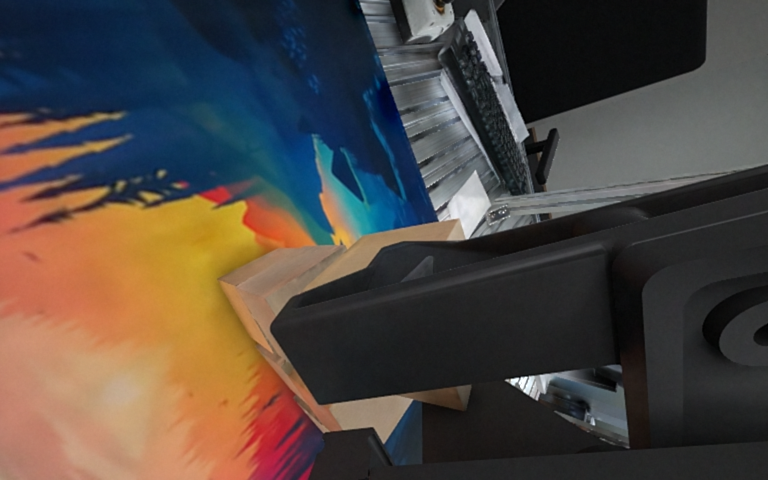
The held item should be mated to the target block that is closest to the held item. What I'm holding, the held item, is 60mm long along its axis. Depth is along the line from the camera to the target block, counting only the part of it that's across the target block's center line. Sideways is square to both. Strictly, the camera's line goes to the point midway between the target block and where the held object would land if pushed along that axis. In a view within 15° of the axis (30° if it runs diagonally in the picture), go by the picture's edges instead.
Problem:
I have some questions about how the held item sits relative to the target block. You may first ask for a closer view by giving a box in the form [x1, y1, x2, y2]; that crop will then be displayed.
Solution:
[240, 150, 510, 420]
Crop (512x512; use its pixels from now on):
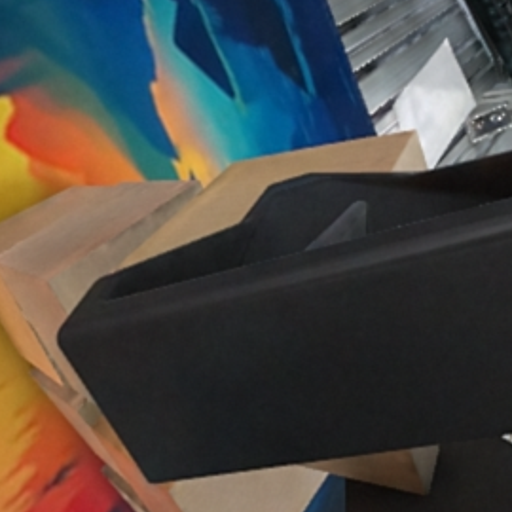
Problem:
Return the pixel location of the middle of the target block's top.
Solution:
(174, 304)
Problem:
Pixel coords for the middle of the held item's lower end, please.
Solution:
(222, 292)
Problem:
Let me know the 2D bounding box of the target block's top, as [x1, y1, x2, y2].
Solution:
[45, 177, 267, 443]
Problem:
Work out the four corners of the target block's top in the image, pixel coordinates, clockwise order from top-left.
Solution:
(45, 281), (200, 177), (267, 320), (145, 443)
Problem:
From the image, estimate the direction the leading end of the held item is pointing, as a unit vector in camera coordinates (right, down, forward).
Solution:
[-0.82, 0.13, 0.56]
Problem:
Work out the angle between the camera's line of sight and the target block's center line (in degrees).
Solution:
34
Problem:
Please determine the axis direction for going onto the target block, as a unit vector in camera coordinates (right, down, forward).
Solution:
[-0.68, 0.03, 0.73]
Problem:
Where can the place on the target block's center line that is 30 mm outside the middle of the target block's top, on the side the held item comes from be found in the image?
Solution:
(232, 321)
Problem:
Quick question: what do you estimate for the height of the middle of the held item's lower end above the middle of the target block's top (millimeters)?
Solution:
22
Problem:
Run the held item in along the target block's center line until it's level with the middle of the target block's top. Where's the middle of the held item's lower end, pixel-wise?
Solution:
(180, 282)
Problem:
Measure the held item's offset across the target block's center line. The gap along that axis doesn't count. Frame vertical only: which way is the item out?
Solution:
Toward the top
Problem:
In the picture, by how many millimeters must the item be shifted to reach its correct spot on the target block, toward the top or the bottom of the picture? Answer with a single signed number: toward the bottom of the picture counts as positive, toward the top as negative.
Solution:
+7 mm
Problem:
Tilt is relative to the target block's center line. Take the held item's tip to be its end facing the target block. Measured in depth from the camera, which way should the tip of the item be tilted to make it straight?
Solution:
Away from the camera
